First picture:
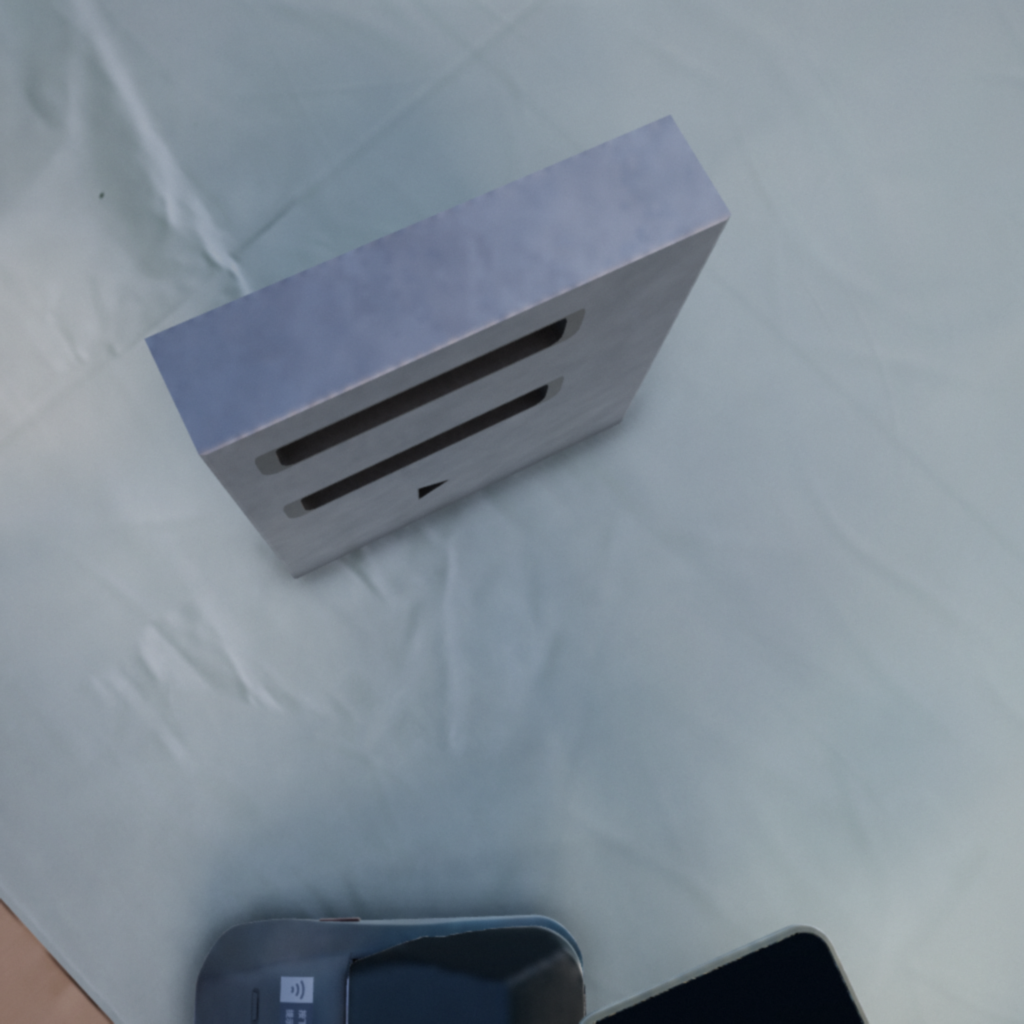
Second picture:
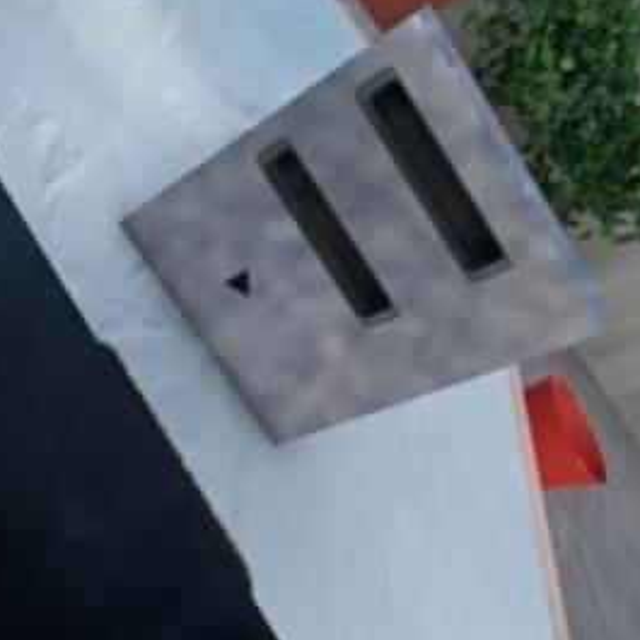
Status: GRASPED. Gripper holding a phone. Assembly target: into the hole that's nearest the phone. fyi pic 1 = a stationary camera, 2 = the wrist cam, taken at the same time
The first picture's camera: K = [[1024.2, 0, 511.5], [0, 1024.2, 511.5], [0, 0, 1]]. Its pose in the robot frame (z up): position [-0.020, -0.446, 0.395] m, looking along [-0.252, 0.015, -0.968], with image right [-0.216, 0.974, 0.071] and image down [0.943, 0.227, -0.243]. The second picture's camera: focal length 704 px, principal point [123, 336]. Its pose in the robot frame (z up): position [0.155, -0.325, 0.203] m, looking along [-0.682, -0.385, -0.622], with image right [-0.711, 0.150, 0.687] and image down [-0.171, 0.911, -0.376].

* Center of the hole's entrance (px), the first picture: [427, 448]
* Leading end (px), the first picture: [691, 968]
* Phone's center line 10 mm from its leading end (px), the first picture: [706, 1004]
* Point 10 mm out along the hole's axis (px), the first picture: [441, 475]
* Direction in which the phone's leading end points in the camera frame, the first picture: [-0.36, -0.86, 0.35]
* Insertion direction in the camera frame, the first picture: [-0.46, -0.87, 0.18]
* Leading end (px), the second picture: [170, 462]
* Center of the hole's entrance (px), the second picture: [327, 236]
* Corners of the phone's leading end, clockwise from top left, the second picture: [84, 353], [113, 337], [256, 571], [225, 581]
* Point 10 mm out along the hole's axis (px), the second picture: [321, 244]
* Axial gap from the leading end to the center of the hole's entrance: 170.6 mm
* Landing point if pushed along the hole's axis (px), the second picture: [323, 235]
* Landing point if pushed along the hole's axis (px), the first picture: [423, 450]

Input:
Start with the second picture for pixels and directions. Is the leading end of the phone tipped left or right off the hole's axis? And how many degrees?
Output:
Left, 2.7°

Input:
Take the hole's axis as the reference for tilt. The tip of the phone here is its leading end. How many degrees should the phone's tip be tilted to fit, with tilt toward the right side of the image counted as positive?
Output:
2.7°

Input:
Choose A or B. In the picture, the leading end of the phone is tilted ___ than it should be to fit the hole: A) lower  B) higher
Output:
A

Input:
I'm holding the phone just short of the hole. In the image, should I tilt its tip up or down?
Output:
Up

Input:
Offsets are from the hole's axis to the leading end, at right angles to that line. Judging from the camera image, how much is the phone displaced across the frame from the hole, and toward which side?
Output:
1.6 mm toward the left

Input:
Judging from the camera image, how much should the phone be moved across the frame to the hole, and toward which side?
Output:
1.6 mm toward the right

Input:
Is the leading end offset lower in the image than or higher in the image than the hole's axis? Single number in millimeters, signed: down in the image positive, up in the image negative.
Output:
-0.2

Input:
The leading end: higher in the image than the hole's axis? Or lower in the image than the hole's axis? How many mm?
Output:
Higher, 0.2 mm
